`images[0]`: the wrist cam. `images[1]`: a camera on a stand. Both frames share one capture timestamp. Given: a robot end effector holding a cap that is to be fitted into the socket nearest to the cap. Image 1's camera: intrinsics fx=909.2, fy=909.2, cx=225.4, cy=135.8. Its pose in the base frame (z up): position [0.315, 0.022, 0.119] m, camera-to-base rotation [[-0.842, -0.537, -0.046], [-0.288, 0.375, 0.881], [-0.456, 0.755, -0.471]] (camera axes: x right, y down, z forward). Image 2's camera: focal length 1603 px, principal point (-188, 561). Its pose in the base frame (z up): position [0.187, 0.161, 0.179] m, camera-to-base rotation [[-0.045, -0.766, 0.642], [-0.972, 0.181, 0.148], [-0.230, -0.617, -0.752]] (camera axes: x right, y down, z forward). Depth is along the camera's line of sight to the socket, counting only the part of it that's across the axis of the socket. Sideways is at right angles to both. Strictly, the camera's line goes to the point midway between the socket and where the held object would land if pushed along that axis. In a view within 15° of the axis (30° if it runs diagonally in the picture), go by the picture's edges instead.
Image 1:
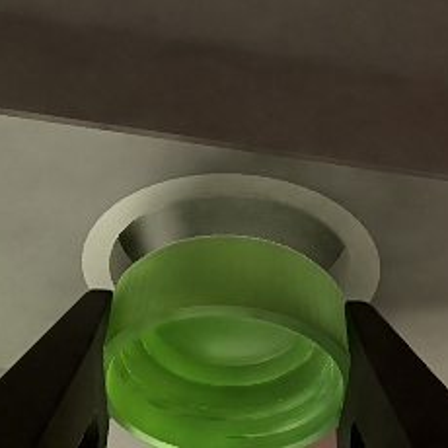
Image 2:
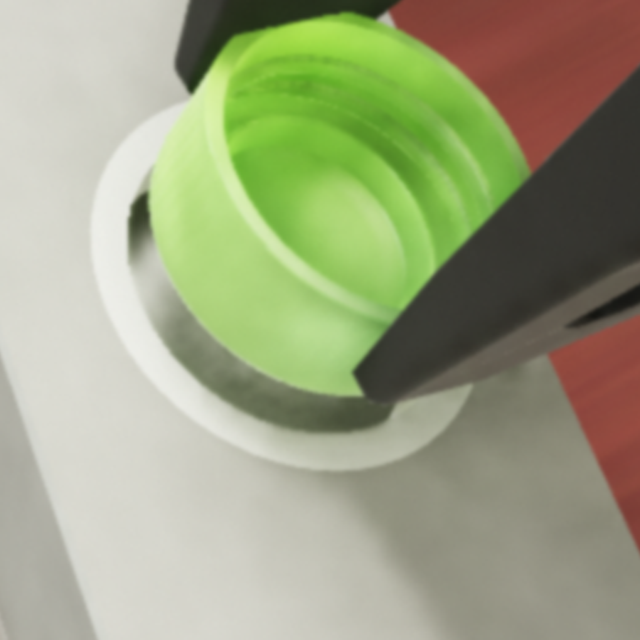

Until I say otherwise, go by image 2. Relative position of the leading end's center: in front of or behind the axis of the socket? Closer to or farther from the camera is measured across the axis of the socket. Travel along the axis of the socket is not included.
in front

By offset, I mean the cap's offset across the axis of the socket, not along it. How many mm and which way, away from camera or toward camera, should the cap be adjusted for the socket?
1.4 mm away from the camera.

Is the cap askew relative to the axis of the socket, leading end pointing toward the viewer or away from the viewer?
toward

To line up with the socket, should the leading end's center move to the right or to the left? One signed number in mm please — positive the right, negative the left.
0.9

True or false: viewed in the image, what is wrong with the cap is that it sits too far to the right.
False
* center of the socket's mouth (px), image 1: (230, 274)
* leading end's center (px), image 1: (228, 309)
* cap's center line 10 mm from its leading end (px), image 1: (226, 373)
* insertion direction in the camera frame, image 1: [0.02, -0.68, 0.74]
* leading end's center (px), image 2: (296, 250)
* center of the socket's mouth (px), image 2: (289, 273)
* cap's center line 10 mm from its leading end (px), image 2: (359, 181)
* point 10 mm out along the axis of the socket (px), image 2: (343, 211)
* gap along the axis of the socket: 4.4 mm
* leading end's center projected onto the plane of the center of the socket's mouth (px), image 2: (273, 276)
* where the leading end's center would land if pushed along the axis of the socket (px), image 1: (229, 282)
